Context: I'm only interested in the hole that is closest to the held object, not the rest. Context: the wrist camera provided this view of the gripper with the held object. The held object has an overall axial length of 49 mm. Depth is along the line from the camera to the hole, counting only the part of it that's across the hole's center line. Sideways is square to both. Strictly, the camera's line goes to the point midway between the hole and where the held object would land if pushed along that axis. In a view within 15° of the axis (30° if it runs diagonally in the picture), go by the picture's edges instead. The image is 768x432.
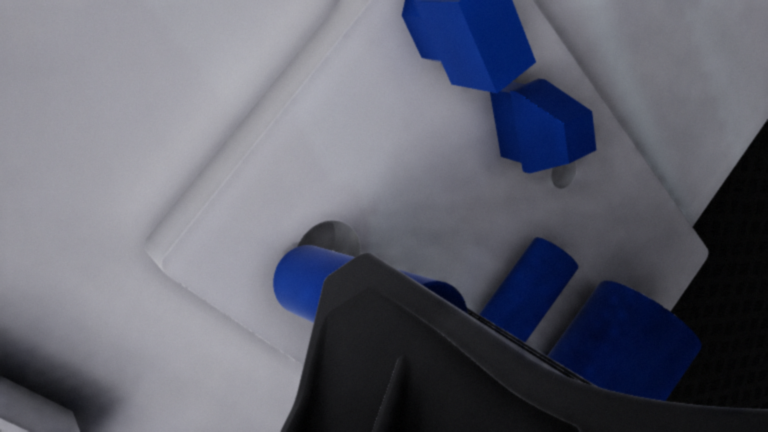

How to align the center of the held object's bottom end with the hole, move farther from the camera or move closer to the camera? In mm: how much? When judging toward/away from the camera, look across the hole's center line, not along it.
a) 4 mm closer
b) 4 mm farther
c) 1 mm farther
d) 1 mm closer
b
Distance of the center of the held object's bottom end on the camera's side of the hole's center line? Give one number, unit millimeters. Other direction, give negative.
4
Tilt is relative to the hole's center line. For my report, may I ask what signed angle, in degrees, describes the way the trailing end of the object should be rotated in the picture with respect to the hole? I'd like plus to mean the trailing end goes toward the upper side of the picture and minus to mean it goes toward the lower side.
-8°
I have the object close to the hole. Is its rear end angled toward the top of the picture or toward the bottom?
Top
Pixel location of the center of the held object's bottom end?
(304, 279)
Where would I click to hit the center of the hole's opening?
(328, 255)
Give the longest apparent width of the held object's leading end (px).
71
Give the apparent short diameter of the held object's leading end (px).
61
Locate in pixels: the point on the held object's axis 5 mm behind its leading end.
(314, 283)
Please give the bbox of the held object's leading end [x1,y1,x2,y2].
[272, 244, 335, 314]
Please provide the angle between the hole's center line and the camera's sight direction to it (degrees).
33
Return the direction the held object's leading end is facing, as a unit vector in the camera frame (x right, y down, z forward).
[-0.54, -0.10, 0.84]
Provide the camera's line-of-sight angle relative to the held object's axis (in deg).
29
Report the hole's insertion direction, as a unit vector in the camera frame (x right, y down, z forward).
[-0.51, -0.25, 0.82]
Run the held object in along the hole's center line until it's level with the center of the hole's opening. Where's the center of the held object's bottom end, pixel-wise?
(297, 274)
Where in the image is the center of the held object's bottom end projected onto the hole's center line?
(335, 260)
